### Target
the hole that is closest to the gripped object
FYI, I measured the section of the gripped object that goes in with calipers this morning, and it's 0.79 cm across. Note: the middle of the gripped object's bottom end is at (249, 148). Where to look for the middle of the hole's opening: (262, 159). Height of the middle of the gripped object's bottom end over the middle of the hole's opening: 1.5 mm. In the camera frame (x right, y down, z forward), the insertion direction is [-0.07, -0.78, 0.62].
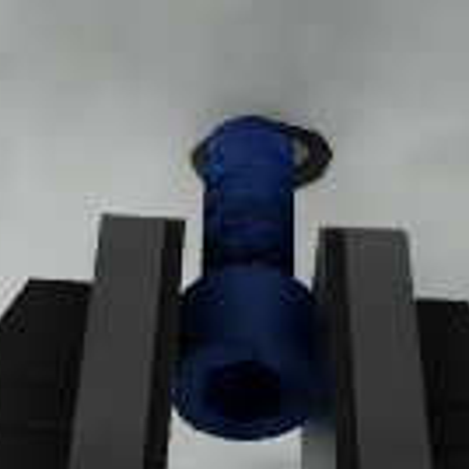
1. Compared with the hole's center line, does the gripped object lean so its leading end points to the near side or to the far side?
far side
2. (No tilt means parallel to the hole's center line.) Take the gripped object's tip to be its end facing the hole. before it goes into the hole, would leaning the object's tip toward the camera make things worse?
no
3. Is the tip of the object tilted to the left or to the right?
The tip is tilted to the right.
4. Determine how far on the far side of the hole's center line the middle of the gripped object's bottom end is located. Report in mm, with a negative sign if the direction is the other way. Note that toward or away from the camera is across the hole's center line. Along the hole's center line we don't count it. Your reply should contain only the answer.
-4.5
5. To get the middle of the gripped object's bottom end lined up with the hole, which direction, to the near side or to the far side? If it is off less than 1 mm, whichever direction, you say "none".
far side
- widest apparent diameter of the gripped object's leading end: 90 px
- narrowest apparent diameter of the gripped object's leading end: 65 px
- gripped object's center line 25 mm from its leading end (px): (246, 364)
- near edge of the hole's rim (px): (260, 133)
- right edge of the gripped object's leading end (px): (294, 147)
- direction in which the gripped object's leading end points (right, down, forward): [-0.02, -0.59, 0.80]
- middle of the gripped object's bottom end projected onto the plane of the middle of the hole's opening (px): (249, 134)
